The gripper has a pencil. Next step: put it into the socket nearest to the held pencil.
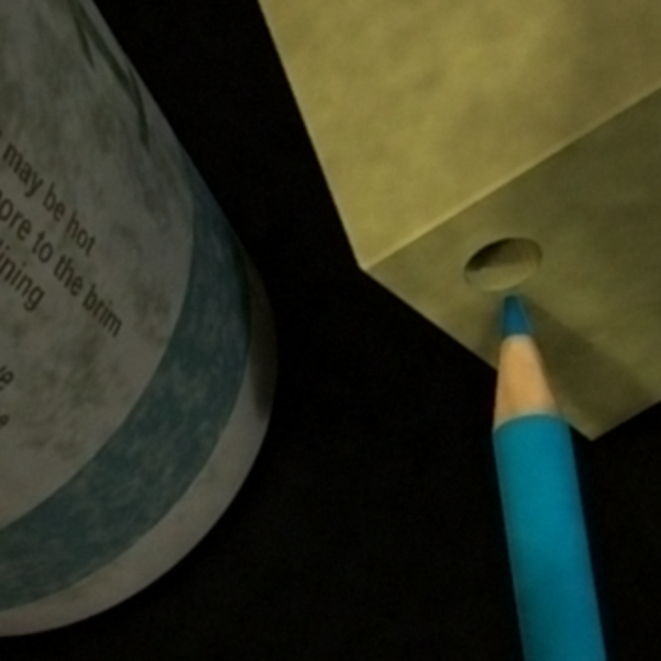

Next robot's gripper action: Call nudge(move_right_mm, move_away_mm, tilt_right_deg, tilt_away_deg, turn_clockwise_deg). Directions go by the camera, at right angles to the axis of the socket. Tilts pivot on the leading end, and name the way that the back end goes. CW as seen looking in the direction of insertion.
nudge(0.5, -4.1, 12, -2, 0)

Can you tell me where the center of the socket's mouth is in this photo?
[503, 264]

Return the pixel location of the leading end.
[510, 295]

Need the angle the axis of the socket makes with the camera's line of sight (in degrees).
56 deg

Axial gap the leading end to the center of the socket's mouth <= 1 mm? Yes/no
Yes

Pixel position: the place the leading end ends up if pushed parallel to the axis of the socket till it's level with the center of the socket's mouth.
[508, 289]

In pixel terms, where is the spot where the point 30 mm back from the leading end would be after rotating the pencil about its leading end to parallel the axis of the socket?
[619, 559]

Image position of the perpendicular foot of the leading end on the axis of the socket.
[505, 270]
